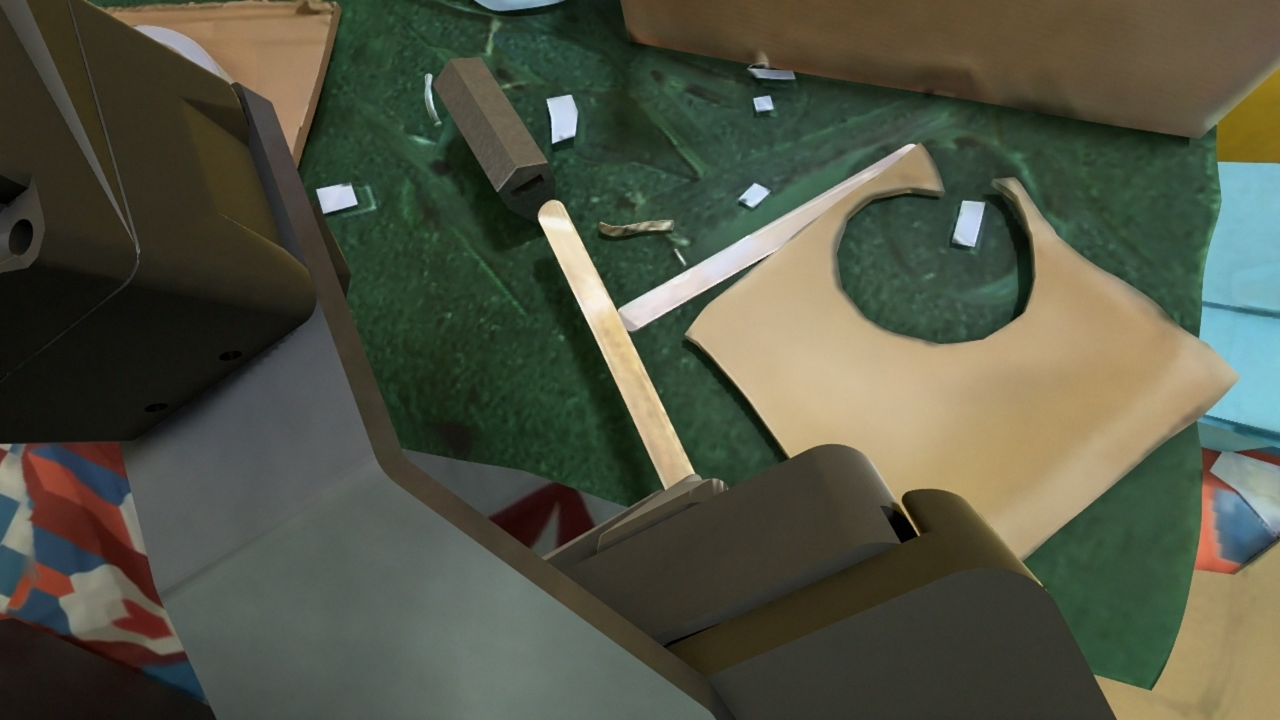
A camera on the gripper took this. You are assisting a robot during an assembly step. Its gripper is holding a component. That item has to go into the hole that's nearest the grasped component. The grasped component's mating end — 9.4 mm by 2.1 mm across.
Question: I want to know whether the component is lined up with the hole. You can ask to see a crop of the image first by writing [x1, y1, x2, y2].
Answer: [450, 100, 640, 290]
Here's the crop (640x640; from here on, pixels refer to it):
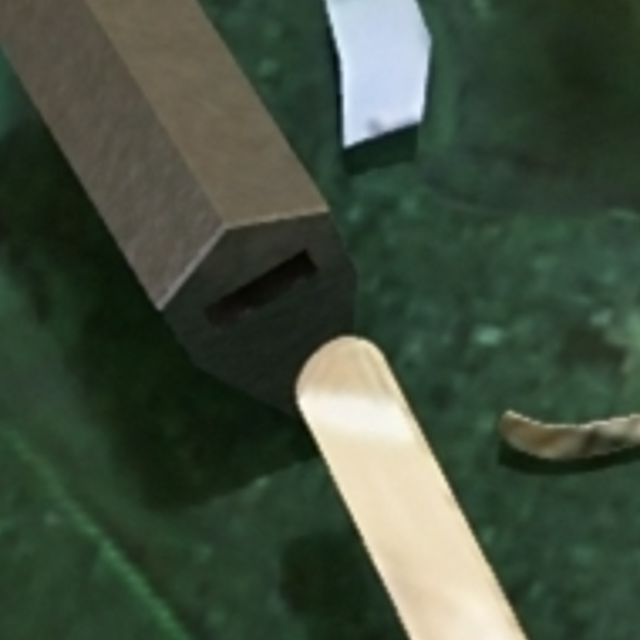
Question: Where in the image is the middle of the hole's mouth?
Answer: (261, 290)
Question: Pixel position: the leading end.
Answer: (327, 352)
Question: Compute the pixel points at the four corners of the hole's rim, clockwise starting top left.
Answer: (201, 309), (307, 247), (319, 272), (216, 333)
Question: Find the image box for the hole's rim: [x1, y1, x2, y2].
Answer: [201, 247, 319, 333]
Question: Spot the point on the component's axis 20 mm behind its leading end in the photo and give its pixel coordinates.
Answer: (408, 524)
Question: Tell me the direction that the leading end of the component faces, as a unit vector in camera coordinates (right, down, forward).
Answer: [-0.42, -0.86, 0.30]
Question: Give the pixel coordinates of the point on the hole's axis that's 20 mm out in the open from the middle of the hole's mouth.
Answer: (358, 447)
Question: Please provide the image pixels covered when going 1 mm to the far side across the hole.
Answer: 6.4
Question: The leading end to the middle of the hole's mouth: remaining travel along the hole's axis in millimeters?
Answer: 10.4 mm
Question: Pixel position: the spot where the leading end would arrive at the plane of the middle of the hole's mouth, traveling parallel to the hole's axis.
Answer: (276, 271)
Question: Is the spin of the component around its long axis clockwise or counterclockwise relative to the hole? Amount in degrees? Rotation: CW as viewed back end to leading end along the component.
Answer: Counterclockwise, 23°
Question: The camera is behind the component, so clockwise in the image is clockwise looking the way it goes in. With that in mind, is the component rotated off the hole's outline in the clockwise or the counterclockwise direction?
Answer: It's rotated off in the counterclockwise direction.
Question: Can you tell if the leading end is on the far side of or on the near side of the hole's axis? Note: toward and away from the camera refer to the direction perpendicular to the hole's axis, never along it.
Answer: Near side
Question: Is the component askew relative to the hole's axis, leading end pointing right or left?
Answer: Right
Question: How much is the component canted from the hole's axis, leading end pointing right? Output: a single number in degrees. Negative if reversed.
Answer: 6
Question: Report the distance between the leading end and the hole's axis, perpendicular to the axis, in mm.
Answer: 2.6 mm
